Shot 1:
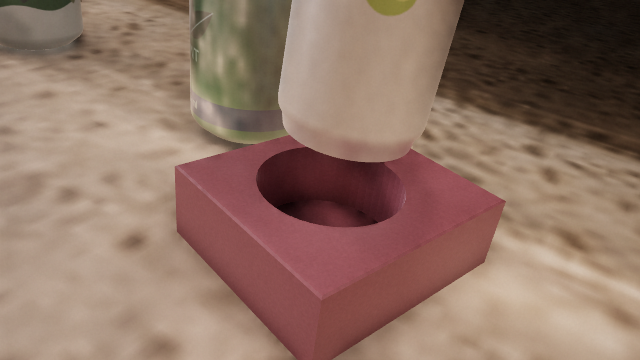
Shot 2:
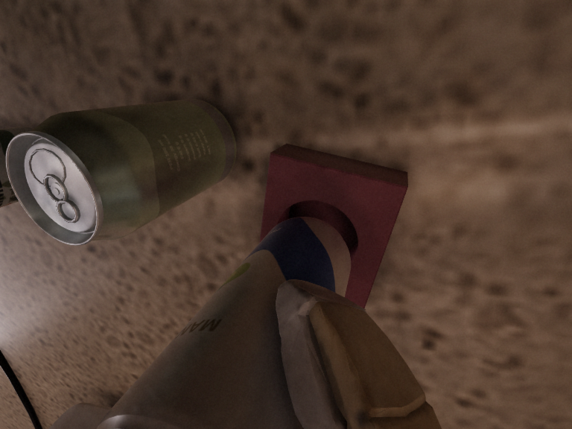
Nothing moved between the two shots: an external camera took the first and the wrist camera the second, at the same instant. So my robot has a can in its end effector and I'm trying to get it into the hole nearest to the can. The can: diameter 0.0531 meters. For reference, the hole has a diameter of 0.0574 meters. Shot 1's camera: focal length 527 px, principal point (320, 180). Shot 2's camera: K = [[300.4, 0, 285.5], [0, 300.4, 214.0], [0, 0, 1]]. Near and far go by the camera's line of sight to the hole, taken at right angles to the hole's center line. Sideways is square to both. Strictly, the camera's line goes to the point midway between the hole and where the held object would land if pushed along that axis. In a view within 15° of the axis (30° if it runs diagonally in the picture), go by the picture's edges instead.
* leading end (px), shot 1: (346, 131)
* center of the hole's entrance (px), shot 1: (331, 182)
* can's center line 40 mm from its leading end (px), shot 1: (371, 21)
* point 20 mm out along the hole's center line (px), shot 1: (338, 135)
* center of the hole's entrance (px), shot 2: (315, 239)
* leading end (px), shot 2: (309, 252)
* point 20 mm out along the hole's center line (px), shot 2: (307, 254)
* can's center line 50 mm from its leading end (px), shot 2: (283, 300)
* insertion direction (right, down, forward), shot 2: [0.34, -0.39, 0.85]
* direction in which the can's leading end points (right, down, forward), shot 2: [0.30, -0.34, 0.89]
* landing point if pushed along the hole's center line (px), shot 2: (317, 236)
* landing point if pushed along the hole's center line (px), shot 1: (339, 181)
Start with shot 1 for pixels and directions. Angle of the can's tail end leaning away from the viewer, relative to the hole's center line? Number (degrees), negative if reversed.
2
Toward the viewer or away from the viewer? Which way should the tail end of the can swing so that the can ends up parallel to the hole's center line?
toward
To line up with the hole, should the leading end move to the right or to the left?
left
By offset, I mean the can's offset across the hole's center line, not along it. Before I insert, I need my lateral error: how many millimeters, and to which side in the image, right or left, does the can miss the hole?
2.8 mm, right
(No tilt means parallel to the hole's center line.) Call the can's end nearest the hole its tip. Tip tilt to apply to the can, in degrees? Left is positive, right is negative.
-4°
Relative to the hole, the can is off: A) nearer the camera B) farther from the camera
B
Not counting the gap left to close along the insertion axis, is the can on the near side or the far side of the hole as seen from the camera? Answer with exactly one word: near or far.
far
